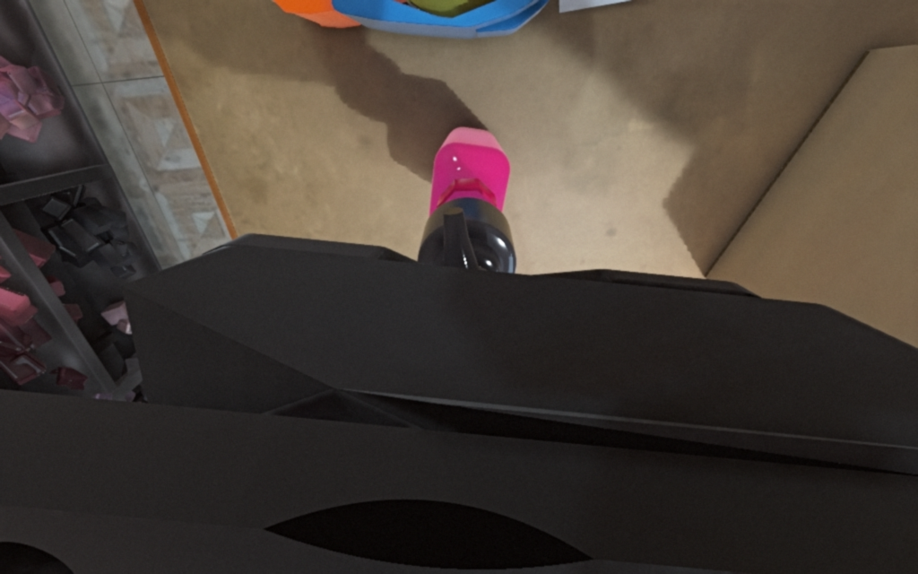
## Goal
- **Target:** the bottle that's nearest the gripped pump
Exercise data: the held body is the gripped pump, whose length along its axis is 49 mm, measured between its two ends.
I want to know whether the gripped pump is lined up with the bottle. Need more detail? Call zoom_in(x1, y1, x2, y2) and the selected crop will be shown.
zoom_in(380, 140, 550, 310)
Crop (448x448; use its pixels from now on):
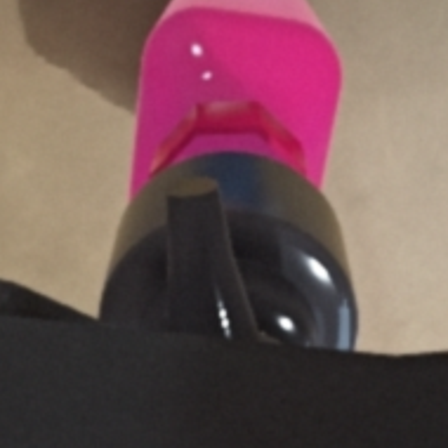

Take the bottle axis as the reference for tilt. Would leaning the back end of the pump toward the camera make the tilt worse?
No

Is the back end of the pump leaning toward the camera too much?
No

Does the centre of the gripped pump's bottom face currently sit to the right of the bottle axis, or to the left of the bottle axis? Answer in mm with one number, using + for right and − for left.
0.3

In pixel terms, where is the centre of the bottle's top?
x=229, y=204

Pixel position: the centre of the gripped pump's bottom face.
x=228, y=262

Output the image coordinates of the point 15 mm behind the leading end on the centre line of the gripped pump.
x=228, y=310

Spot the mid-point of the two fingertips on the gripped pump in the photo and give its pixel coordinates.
x=227, y=409

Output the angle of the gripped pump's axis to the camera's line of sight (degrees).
26.4

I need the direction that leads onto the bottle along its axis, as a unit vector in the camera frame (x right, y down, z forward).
[0.03, -0.47, 0.88]

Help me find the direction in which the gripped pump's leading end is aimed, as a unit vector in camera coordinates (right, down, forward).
[0.02, -0.55, 0.83]

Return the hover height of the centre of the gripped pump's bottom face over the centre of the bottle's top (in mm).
28.5

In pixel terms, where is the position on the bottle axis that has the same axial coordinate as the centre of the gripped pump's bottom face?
x=227, y=262

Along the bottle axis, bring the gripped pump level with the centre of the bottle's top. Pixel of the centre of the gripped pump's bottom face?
x=230, y=205
